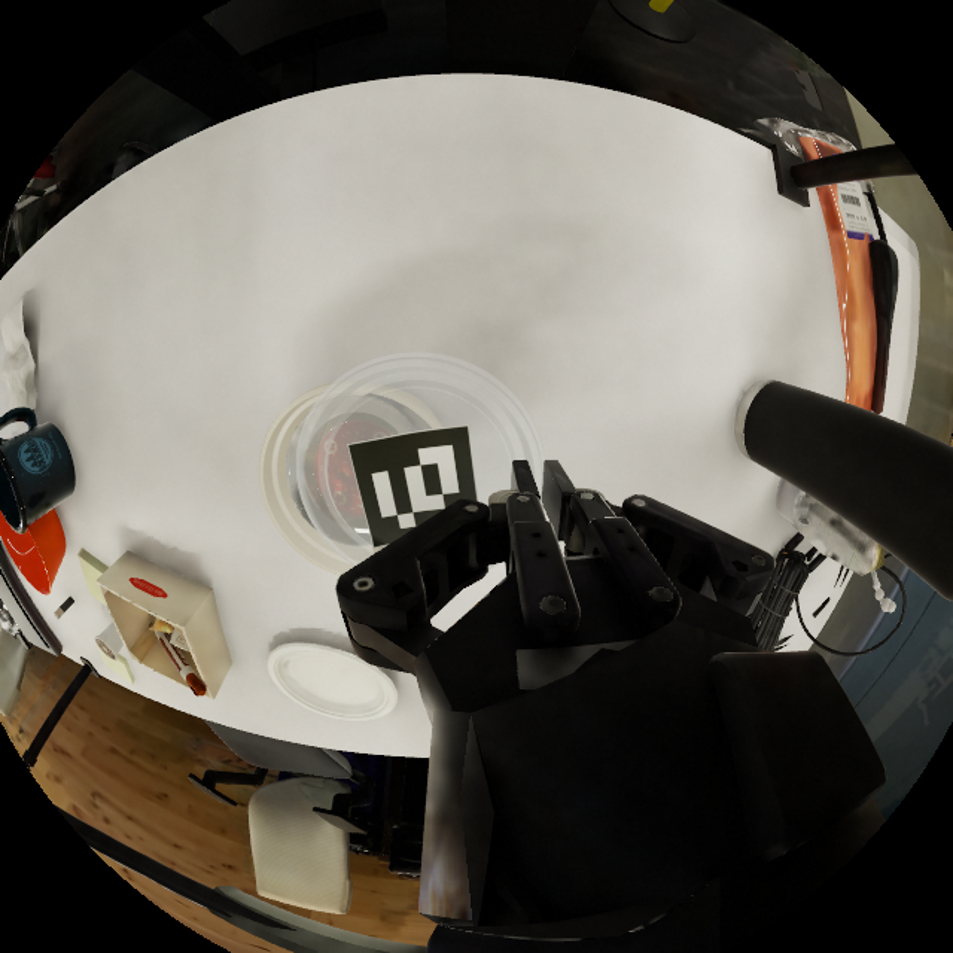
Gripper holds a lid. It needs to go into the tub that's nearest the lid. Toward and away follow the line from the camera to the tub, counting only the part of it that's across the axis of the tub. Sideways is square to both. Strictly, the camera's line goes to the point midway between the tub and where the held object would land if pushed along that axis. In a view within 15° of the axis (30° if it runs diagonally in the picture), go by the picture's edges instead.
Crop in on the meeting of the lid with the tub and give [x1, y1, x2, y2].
[220, 210, 720, 710]
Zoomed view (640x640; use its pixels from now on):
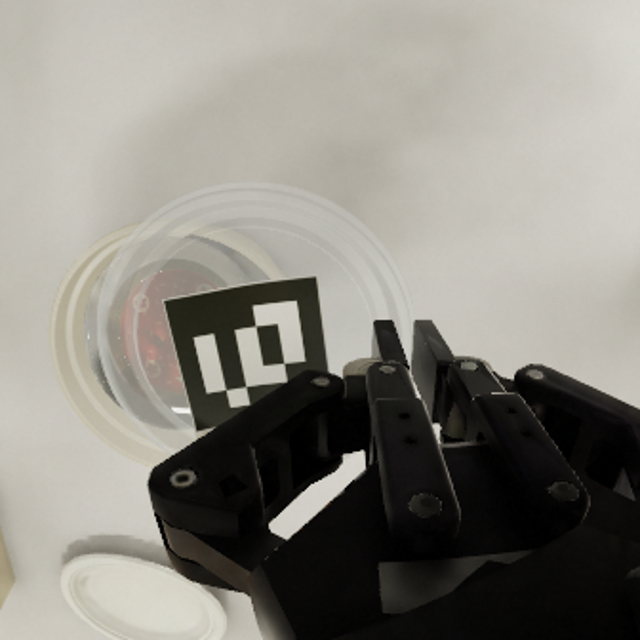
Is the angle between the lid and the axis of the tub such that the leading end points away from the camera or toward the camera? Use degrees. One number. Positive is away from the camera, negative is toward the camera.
0.6
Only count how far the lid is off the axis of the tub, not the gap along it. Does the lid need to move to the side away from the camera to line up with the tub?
Yes
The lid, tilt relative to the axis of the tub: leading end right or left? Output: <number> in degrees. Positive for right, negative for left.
0.3
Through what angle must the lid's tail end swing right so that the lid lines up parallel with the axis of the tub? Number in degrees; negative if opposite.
0.3
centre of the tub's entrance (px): (173, 364)
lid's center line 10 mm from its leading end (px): (250, 355)
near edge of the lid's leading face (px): (316, 219)
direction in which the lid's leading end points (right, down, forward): [-0.04, -0.38, 0.92]
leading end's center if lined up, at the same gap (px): (170, 368)
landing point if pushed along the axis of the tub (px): (254, 340)
